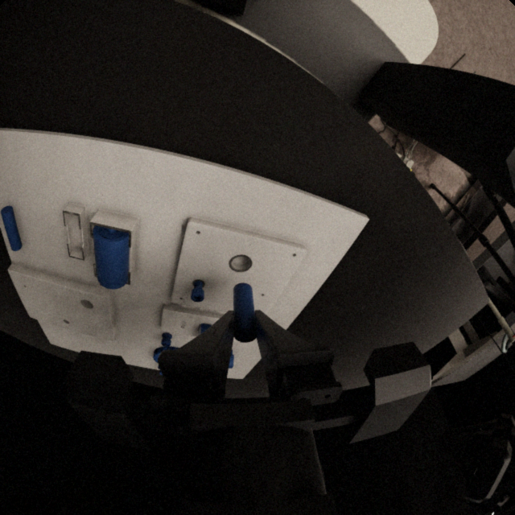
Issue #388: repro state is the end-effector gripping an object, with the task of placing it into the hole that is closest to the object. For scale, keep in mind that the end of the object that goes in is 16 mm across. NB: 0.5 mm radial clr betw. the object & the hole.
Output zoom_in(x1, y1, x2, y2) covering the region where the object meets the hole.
zoom_in(150, 210, 300, 360)
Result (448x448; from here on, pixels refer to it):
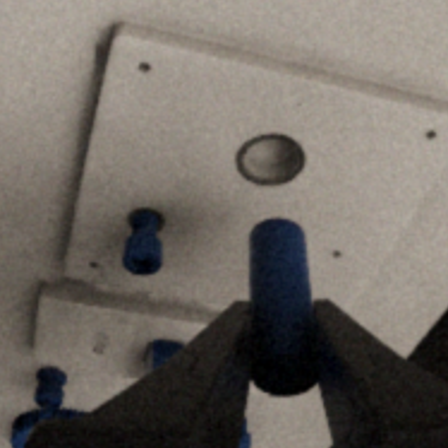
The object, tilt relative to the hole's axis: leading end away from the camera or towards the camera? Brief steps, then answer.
If it were straight, the object would be seen about 49° from end-on
It's seen about 41° from end-on
Its tail end leans 49 - 41 = 8° towards the camera, so its leading end points away from the camera
Final answer: away
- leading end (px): [277, 238]
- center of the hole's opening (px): [270, 160]
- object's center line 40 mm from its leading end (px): [282, 347]
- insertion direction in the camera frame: [-0.10, -0.66, 0.74]
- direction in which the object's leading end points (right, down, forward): [-0.08, -0.55, 0.83]
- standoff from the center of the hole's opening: 32.5 mm
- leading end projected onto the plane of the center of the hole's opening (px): [270, 159]
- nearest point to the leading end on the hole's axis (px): [276, 239]
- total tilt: 8 degrees
